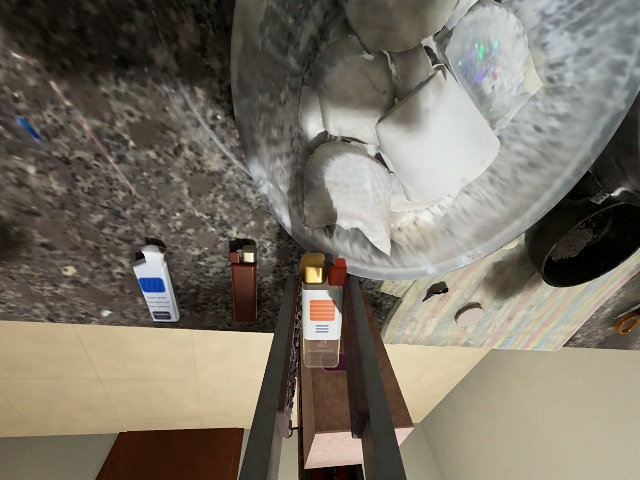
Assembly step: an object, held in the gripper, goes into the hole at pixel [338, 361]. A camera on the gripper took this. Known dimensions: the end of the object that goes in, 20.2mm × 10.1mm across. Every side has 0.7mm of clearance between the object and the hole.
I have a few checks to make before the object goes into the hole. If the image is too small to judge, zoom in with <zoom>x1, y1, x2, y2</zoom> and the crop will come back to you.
<zoom>190, 250, 380, 440</zoom>
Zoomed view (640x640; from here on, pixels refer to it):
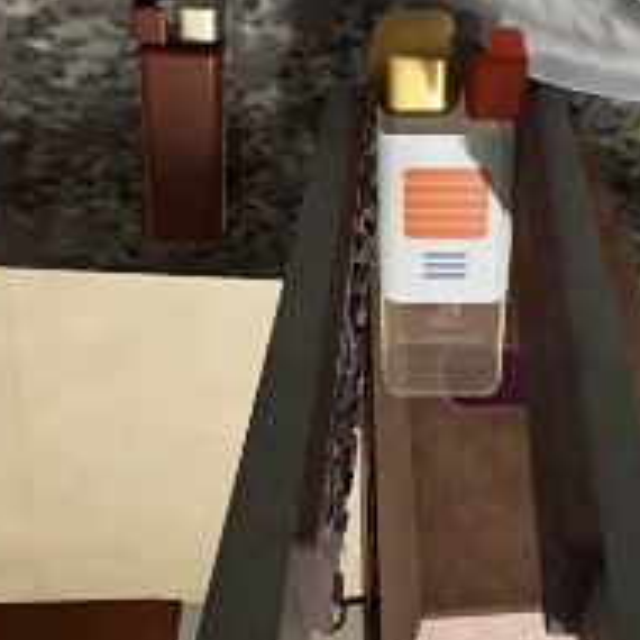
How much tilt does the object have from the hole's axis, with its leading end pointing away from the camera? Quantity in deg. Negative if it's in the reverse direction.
-1
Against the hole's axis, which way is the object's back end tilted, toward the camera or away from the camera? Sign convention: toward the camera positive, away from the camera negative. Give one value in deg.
-1
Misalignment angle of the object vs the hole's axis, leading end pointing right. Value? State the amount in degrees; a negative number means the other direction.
+8
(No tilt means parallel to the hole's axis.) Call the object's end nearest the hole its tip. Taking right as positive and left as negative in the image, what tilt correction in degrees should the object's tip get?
-8°
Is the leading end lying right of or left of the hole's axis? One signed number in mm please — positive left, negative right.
+10.2
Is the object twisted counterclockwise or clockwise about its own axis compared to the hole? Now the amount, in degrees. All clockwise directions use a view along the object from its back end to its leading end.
Clockwise, 6°
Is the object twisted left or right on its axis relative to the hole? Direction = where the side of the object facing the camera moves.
Left
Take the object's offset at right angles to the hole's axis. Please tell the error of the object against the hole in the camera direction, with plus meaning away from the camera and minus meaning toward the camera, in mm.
-13.9 mm
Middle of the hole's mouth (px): [499, 376]
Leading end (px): [441, 375]
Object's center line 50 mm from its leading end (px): [446, 156]
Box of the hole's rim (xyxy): [442, 348, 558, 407]
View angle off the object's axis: 34°
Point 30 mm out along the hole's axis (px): [530, 279]
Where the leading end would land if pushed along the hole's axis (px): [429, 423]
